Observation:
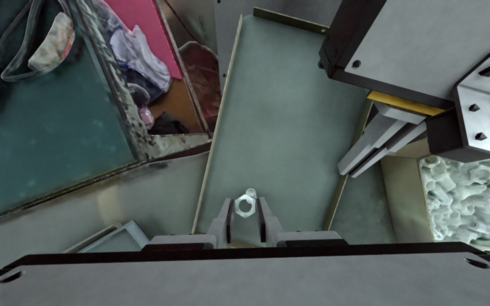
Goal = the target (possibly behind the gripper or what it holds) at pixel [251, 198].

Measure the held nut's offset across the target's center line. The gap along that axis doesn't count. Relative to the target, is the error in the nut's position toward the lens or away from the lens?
Toward the lens
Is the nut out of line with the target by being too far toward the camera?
Yes
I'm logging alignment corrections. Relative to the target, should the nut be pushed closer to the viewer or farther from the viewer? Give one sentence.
It should be pushed farther from the viewer.
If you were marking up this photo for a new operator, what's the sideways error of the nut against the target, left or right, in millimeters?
Left, 6.1 mm
